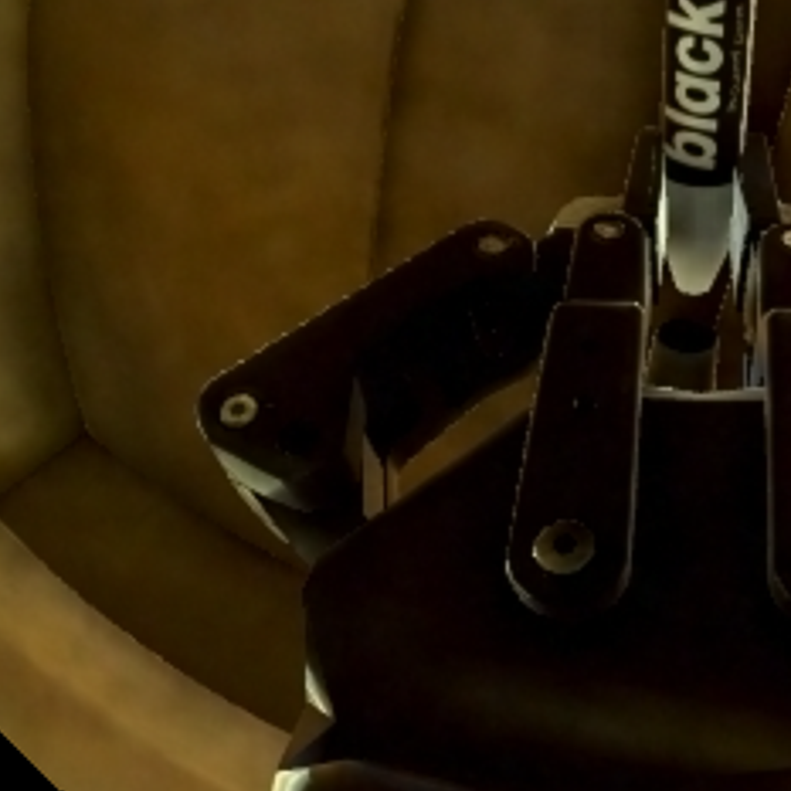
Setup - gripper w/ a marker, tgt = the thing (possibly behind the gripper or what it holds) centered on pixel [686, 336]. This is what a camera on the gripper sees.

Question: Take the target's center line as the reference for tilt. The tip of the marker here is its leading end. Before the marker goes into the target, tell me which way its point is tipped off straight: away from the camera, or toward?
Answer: Away

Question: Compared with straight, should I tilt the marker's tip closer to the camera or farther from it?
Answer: Closer to the camera.

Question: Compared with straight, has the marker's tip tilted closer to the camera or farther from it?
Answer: Farther from the camera.

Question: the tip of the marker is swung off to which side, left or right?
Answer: right

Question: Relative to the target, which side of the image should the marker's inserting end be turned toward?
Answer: Left
